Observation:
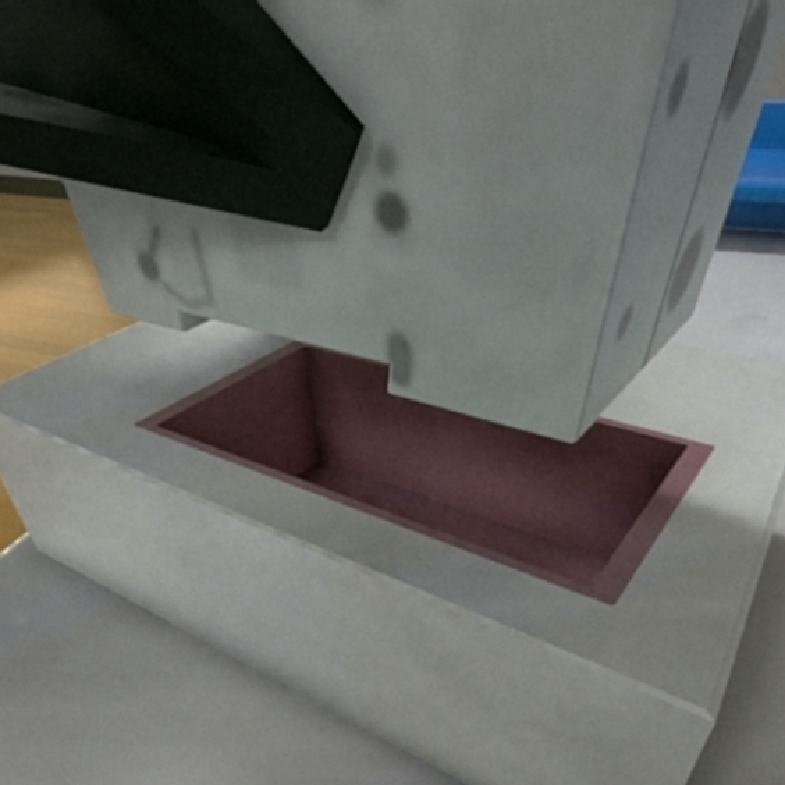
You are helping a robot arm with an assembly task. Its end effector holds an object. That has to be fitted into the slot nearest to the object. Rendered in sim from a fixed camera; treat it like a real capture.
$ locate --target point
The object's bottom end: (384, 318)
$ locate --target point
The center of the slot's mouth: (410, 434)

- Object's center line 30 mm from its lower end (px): (362, 25)
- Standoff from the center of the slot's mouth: 22.9 mm
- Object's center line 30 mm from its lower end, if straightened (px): (370, 25)
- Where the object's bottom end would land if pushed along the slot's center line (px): (391, 464)
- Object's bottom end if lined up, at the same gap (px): (407, 293)
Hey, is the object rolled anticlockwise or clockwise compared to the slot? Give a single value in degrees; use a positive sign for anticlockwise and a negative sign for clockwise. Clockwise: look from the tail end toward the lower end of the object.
0
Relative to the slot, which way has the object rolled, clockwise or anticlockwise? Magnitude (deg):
0°
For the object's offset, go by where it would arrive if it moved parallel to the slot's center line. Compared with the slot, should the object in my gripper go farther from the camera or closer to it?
It should go farther from the camera.
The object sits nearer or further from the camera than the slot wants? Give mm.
Nearer, 8.4 mm.
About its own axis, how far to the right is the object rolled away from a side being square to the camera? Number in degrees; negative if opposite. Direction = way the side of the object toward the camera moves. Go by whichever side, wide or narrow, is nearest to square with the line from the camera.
-36
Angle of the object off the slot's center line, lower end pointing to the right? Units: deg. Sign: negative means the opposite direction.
1
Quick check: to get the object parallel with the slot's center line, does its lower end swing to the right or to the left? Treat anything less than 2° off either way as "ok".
ok
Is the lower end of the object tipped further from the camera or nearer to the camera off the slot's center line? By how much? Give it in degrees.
Further, 1°
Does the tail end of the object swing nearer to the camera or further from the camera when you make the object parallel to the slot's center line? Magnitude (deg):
Further, 1°
